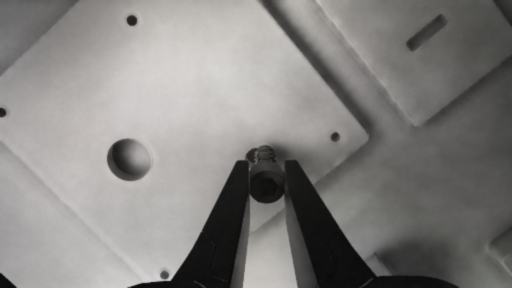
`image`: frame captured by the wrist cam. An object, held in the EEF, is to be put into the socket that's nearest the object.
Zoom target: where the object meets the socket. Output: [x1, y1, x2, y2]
[220, 110, 320, 210]
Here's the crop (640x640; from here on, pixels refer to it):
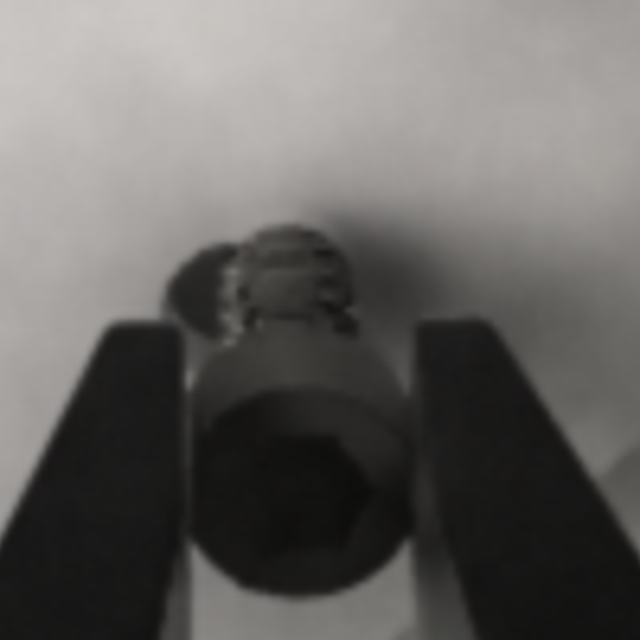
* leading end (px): (284, 283)
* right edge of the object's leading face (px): (352, 278)
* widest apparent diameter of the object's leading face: 135 px
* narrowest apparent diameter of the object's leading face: 123 px
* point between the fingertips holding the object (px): (272, 383)
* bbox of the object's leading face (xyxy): [217, 221, 351, 344]
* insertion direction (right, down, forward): [-0.01, -0.25, 0.97]
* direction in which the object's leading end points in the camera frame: [-0.02, -0.37, 0.93]
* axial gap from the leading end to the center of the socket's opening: 2 mm
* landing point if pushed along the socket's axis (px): (283, 275)

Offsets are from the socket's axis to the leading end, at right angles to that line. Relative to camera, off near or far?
Near

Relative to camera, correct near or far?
Far

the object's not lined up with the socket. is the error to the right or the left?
to the right

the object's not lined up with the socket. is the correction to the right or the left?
to the left

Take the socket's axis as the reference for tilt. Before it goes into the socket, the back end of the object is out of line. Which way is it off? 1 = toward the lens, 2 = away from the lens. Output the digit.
2

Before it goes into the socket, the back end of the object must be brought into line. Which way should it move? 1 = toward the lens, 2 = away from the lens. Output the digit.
1
